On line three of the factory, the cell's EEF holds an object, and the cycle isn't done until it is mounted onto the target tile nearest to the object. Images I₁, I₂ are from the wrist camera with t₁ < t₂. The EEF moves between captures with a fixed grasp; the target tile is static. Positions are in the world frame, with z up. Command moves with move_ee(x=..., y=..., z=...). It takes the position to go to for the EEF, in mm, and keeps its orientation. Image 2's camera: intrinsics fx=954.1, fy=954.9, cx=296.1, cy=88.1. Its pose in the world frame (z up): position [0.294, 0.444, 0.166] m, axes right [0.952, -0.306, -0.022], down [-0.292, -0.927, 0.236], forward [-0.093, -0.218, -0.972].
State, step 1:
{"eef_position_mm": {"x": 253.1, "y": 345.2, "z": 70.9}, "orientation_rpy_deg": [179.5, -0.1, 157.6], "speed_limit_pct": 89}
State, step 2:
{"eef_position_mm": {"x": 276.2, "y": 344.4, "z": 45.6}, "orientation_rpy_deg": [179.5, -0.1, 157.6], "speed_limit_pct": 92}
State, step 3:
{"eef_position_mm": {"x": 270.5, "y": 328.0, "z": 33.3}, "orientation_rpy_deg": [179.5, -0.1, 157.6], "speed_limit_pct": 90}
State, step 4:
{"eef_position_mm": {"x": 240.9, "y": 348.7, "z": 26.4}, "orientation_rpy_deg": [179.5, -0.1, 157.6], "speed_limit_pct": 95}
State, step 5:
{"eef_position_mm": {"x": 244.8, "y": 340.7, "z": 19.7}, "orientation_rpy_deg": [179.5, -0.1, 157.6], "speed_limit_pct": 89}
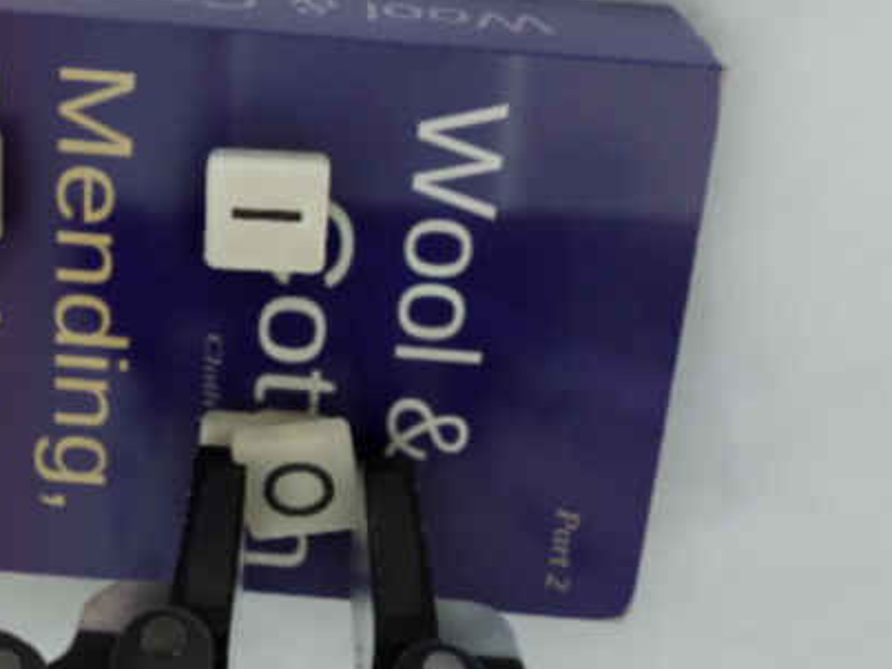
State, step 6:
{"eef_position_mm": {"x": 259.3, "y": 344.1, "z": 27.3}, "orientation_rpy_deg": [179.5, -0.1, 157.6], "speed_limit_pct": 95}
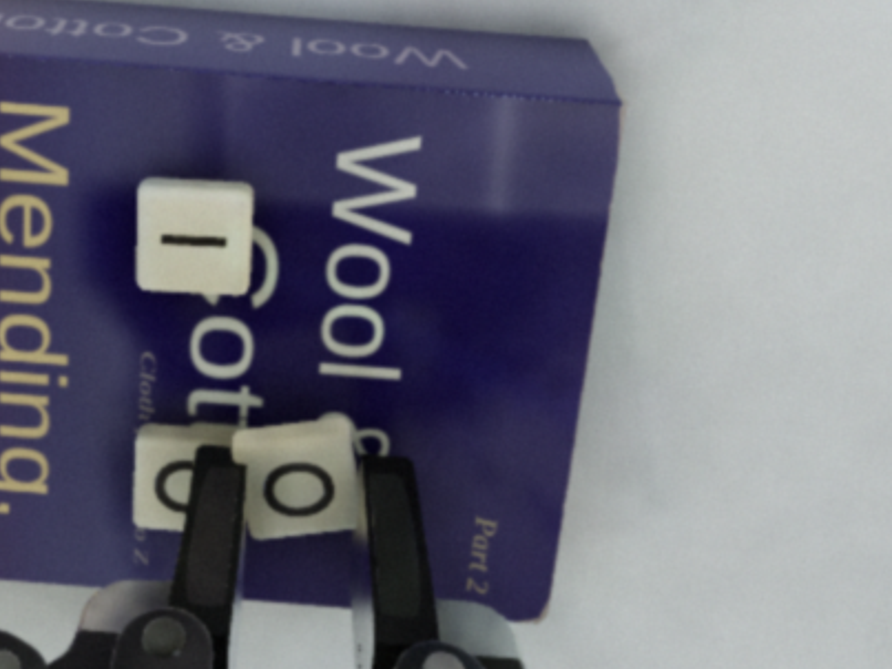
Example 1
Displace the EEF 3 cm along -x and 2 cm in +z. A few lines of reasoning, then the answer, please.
Now at {"x": 259.3, "y": 344.1, "z": 27.3}
Move by {"x": -30.0, "y": 0.0, "z": 20.0}
x: 259.3 - 30.0 = 229.3
y: 344.1 + 0.0 = 344.1
z: 27.3 + 20.0 = 47.3
Final answer: move_ee(x=229.3, y=344.1, z=47.3)

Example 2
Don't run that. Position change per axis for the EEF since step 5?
{"x": 14.5, "y": 3.4, "z": 7.6}
